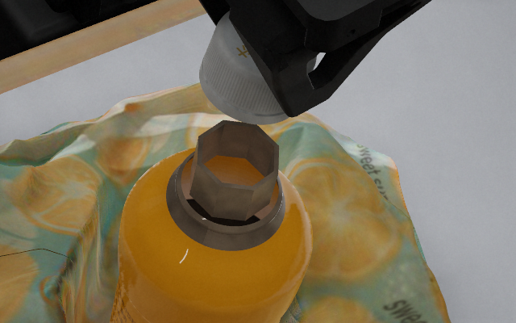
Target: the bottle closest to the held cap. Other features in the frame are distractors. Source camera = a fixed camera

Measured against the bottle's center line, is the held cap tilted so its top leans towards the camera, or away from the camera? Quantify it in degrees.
6° away
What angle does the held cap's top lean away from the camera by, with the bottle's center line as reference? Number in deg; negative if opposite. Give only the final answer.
6
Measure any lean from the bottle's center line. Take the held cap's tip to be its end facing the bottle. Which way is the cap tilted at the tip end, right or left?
Left
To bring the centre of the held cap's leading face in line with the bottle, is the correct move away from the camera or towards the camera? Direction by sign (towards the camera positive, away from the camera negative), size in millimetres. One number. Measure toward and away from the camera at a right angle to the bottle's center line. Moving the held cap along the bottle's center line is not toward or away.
13.8
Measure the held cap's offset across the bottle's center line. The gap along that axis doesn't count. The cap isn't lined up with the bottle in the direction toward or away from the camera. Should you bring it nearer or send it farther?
Nearer
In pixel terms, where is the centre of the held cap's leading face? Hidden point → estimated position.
(250, 84)
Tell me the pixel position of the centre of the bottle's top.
(238, 154)
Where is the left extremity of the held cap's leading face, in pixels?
(199, 67)
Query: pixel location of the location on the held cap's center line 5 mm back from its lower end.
(255, 73)
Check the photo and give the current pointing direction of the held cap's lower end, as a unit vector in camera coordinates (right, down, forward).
[-0.25, 0.63, 0.74]
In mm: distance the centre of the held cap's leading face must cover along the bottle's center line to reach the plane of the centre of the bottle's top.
16.0 mm
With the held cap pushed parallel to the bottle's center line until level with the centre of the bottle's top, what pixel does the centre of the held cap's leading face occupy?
(242, 117)
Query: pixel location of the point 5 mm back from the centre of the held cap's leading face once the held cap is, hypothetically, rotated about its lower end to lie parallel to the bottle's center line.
(253, 73)
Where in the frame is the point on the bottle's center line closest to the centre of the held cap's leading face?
(247, 122)
